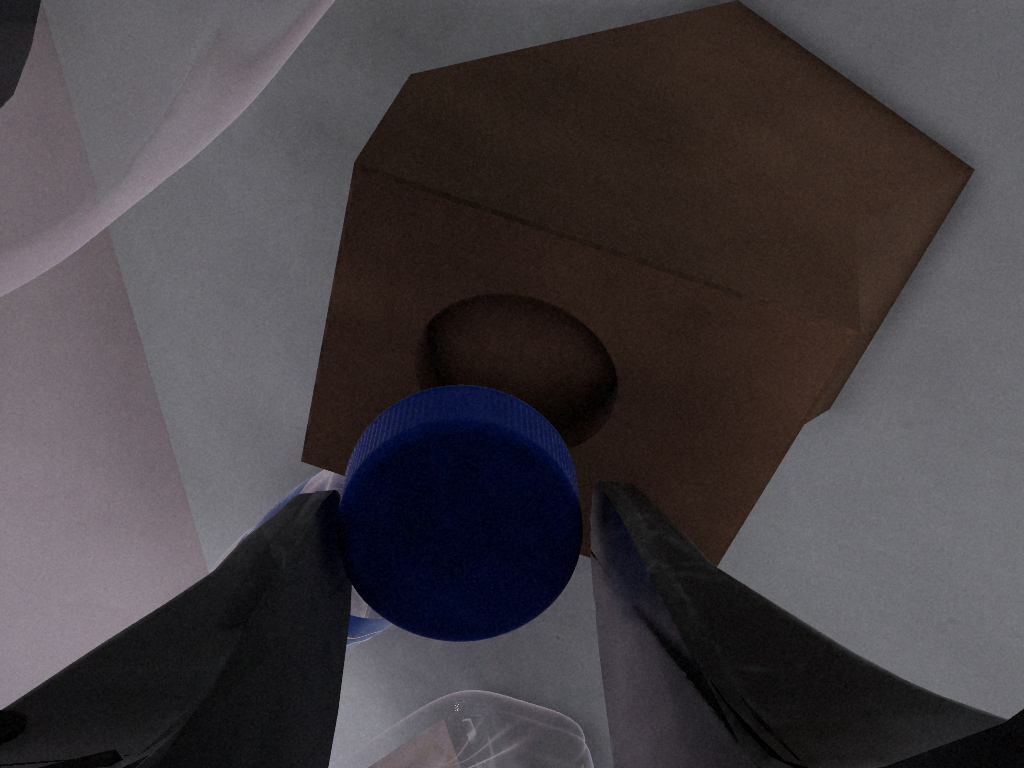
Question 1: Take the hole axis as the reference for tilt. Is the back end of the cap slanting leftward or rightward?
It slants rightward.

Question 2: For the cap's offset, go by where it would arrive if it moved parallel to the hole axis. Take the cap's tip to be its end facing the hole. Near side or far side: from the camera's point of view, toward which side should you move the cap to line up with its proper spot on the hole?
Far side

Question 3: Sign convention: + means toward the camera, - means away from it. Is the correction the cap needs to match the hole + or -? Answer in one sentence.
The correction is -.

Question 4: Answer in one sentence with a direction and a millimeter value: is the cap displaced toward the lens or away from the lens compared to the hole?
It is displaced 8.2 mm toward the lens.

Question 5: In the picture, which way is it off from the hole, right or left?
left

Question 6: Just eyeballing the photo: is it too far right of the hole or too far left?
It's too far left.

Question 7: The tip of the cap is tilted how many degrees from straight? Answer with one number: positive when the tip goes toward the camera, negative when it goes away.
-24°

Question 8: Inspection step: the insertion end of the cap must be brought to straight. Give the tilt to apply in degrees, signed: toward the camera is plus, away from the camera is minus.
24°

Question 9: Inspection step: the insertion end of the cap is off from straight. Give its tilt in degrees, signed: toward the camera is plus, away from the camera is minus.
-24°
